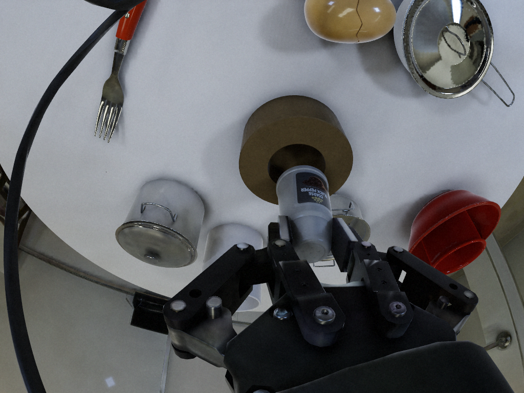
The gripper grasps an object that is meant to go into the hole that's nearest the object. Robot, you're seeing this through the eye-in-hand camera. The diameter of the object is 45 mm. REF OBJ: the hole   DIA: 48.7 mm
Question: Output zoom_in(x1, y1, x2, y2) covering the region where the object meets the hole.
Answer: zoom_in(230, 110, 410, 290)
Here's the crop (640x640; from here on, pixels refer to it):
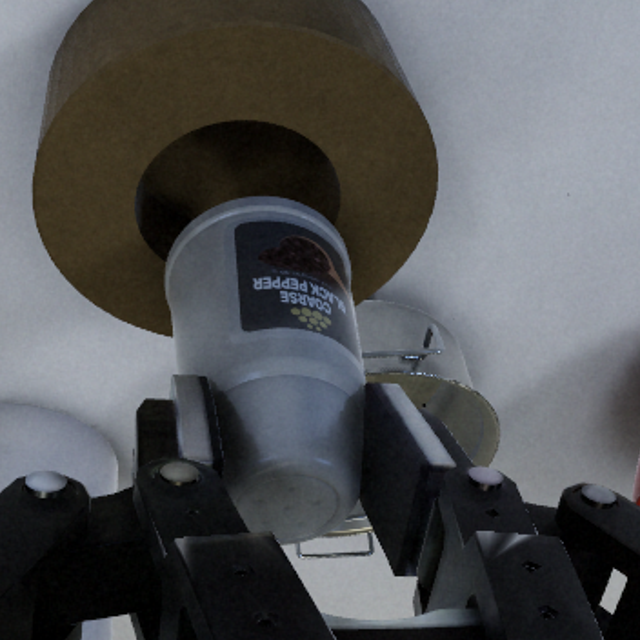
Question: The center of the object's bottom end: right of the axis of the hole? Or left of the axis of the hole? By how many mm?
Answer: Right, 2.2 mm
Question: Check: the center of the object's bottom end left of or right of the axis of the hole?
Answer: Right
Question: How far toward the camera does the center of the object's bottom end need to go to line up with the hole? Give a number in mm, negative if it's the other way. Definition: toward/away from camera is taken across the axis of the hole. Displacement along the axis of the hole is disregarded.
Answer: +16.9
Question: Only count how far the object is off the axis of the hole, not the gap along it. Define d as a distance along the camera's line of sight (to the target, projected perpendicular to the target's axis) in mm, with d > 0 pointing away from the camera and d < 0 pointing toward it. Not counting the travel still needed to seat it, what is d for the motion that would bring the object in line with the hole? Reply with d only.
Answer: -16.9
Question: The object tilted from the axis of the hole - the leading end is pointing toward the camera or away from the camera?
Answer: Away
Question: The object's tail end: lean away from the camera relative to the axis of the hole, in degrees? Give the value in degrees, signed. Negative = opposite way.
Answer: -7
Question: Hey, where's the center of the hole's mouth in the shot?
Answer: (238, 207)
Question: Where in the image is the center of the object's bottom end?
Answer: (257, 272)
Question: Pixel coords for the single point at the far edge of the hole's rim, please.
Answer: (249, 280)
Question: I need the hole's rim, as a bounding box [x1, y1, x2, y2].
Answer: [135, 120, 340, 281]
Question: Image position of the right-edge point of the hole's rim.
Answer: (340, 193)
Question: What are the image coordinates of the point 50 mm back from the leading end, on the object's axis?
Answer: (276, 422)
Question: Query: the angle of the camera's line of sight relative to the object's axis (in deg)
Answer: 37 degrees
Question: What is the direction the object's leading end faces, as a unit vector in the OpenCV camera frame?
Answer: [0.05, -0.63, 0.78]
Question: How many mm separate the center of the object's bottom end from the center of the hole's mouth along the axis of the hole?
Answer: 5.2 mm
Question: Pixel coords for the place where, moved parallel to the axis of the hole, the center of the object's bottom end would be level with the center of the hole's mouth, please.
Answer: (254, 257)
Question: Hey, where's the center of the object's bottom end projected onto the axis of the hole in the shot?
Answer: (240, 221)
